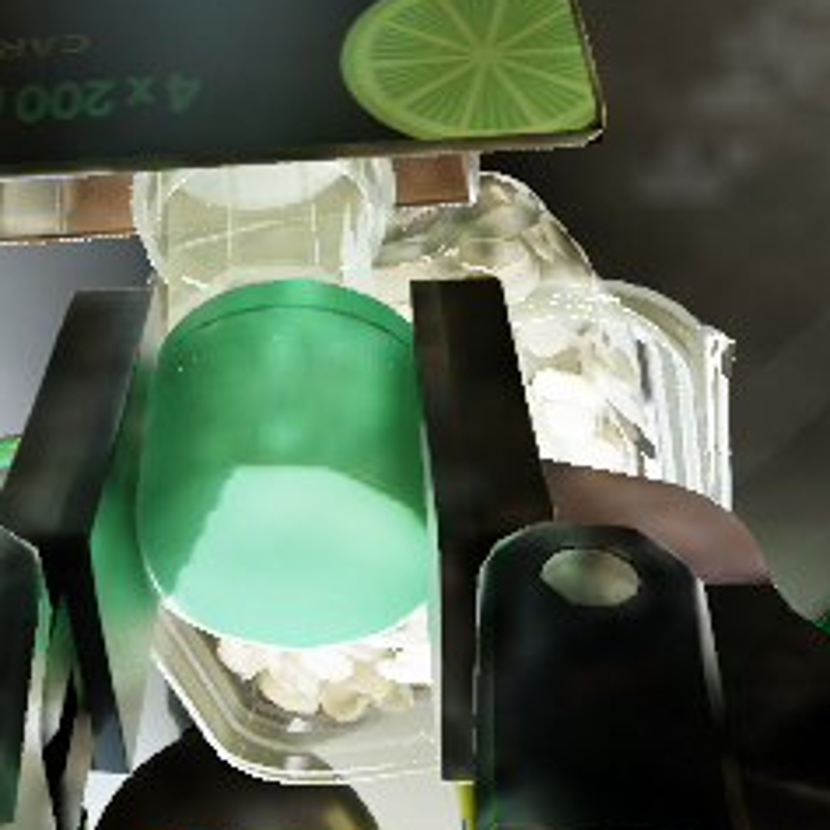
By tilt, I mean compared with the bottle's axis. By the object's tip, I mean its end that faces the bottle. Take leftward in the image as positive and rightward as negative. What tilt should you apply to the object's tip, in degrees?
5.1°
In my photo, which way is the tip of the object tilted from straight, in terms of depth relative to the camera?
Away from the camera
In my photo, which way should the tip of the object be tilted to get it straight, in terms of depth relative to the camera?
Toward the camera
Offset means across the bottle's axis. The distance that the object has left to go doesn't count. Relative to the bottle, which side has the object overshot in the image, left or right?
Right
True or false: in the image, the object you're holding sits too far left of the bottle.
False
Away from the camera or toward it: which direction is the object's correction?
Away from the camera.
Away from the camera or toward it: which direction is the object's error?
Toward the camera.
